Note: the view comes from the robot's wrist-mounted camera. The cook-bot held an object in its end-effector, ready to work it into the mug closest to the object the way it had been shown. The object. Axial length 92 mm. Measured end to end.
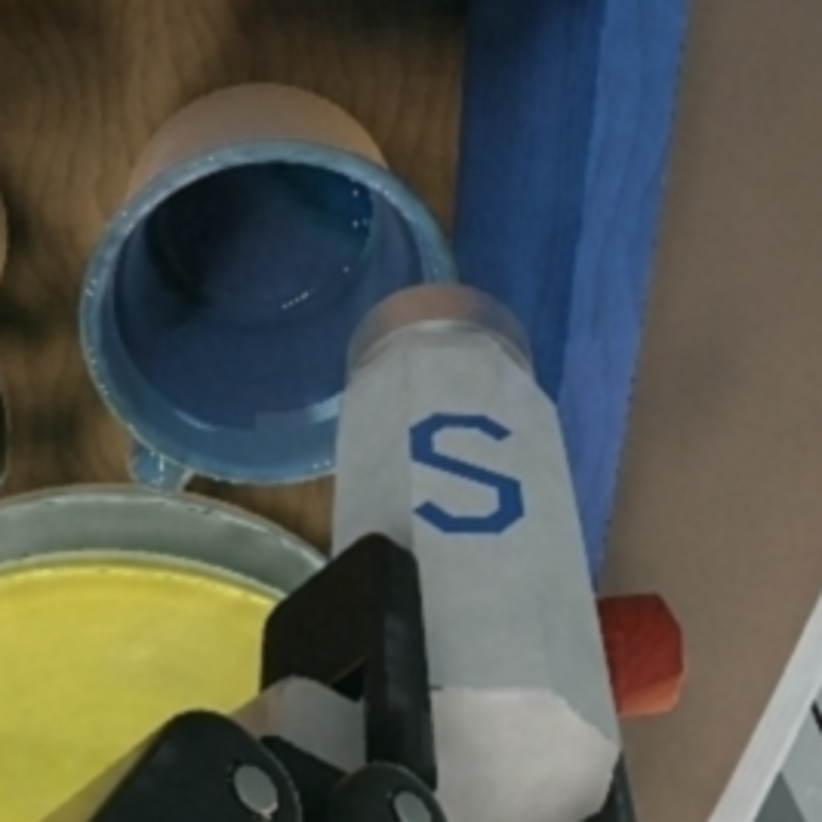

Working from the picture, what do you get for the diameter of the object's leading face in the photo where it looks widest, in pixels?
176 px

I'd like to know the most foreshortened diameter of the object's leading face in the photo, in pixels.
147 px

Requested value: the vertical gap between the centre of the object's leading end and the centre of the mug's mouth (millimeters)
31 mm

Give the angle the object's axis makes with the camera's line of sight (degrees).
32.6 degrees

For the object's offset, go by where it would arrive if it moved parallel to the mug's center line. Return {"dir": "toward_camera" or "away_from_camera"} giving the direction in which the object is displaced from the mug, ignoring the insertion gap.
{"dir": "toward_camera"}

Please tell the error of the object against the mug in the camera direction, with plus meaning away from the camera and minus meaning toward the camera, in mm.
-2 mm

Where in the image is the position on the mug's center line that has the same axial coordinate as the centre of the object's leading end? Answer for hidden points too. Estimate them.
[282, 405]

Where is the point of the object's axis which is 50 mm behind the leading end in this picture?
[452, 546]

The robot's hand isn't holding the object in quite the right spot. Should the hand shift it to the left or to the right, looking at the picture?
It should shift it to the left.

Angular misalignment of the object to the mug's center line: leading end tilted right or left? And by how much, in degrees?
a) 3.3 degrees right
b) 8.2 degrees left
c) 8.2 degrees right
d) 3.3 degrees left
c

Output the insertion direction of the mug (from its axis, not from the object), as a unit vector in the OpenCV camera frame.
[-0.14, -0.58, 0.81]

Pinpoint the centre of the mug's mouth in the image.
[272, 326]

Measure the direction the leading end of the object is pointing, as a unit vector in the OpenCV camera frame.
[-0.01, -0.64, 0.76]

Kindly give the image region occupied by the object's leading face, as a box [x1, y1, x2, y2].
[350, 279, 526, 428]

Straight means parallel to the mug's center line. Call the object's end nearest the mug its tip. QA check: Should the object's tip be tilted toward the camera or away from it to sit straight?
The tip should be tilted 3.0° away from the camera.

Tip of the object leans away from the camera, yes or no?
No

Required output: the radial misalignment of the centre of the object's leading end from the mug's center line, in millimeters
29 mm
